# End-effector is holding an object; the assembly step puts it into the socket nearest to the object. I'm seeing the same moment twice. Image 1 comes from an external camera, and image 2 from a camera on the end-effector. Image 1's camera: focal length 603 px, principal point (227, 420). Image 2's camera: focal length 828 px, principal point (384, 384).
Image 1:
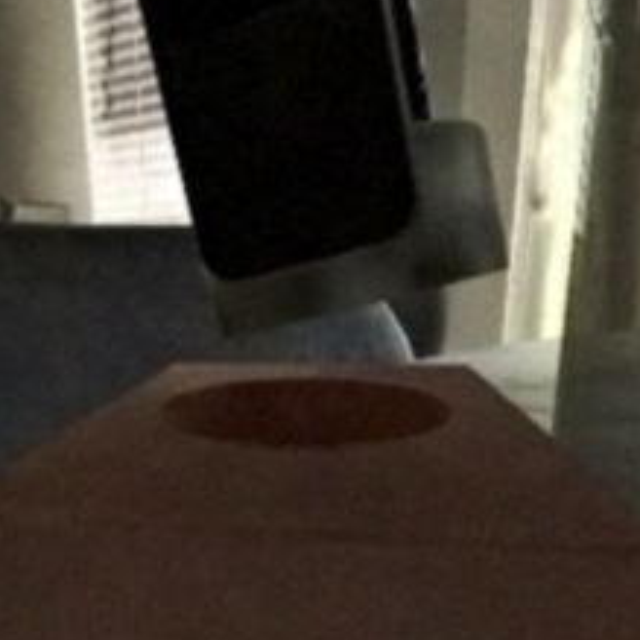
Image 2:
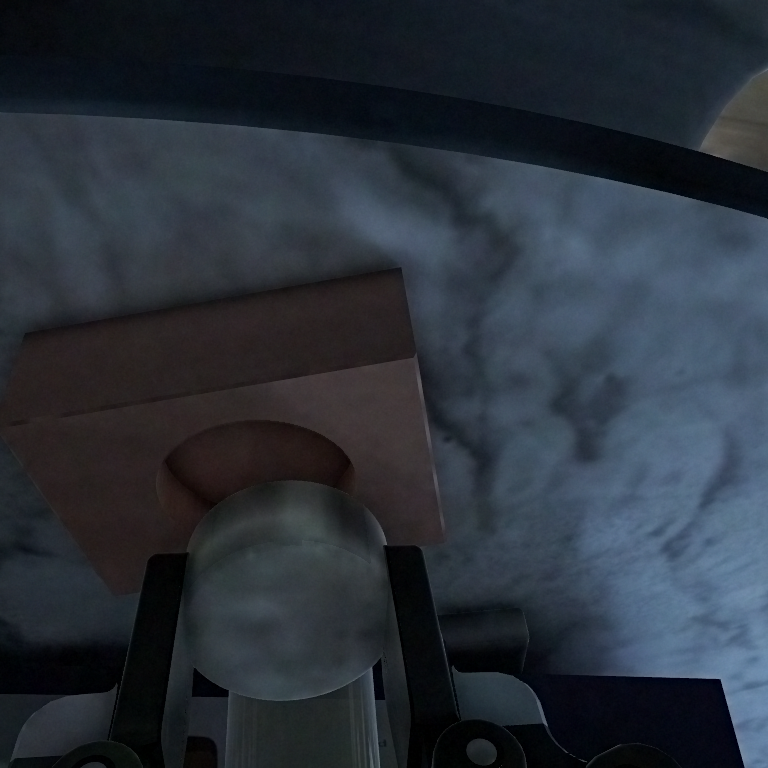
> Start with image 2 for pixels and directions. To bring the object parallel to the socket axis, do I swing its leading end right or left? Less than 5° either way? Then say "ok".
ok
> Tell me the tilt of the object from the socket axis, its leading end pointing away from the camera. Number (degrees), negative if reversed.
14
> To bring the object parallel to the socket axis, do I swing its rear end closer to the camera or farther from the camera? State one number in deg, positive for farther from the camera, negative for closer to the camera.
14
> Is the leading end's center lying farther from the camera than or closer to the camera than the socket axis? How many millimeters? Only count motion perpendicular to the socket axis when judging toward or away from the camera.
Farther, 6 mm
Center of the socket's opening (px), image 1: (301, 404)
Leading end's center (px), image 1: (356, 306)
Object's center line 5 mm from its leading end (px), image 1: (348, 268)
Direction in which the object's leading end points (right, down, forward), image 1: [0.24, 0.96, 0.14]
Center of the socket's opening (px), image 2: (258, 489)
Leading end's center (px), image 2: (288, 561)
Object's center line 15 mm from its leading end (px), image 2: (289, 621)
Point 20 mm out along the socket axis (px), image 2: (255, 580)
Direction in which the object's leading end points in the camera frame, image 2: [-0.12, -0.49, 0.87]
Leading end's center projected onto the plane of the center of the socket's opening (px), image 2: (287, 508)
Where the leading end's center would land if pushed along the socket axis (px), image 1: (354, 398)
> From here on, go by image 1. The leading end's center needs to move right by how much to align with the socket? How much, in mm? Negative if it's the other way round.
-7
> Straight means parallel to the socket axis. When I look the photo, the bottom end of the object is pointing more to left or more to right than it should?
right
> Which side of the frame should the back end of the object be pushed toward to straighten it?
Right
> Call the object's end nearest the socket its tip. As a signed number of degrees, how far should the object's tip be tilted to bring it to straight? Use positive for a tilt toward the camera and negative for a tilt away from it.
-4°
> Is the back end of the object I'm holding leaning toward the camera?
No.
